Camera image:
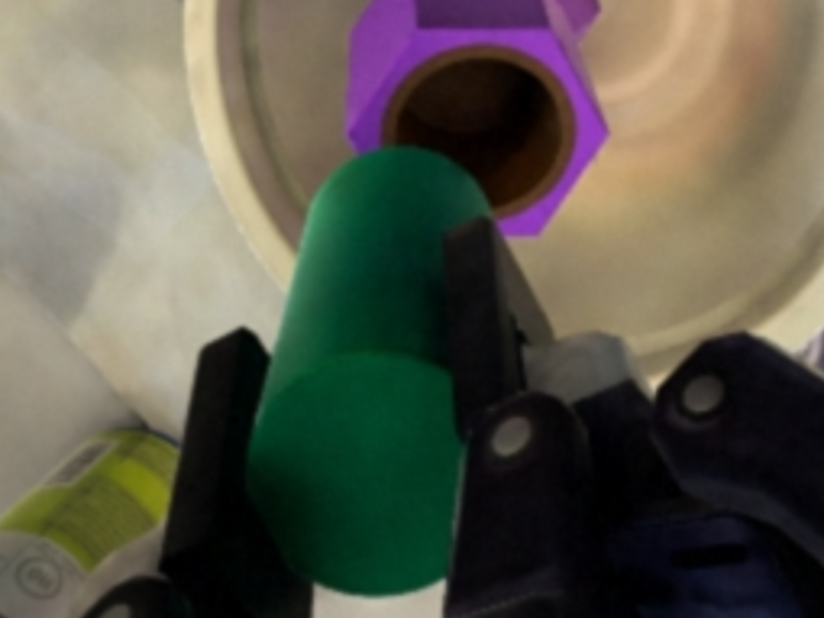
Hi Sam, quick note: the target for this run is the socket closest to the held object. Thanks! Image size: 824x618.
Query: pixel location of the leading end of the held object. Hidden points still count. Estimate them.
(400, 235)
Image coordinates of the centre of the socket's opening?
(479, 135)
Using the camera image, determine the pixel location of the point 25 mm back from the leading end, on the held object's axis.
(393, 318)
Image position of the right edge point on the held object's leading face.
(494, 226)
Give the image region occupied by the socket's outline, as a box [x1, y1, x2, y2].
[395, 57, 561, 210]
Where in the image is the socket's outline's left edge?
(395, 144)
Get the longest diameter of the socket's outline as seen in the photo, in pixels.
168
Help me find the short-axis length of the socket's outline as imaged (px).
151
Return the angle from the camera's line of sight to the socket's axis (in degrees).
29
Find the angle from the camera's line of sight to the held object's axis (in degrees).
25
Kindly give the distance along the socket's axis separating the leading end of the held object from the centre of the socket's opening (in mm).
30.6
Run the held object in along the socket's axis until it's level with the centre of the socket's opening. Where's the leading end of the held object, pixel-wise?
(397, 139)
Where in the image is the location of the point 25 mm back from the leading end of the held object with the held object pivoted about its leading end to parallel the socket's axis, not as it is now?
(402, 337)
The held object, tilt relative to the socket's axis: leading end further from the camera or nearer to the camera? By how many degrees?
7° further
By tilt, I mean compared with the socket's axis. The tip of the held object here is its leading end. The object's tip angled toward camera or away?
away
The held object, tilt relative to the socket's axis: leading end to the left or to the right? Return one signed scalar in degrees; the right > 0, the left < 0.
2
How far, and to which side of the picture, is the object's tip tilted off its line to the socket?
2° to the right
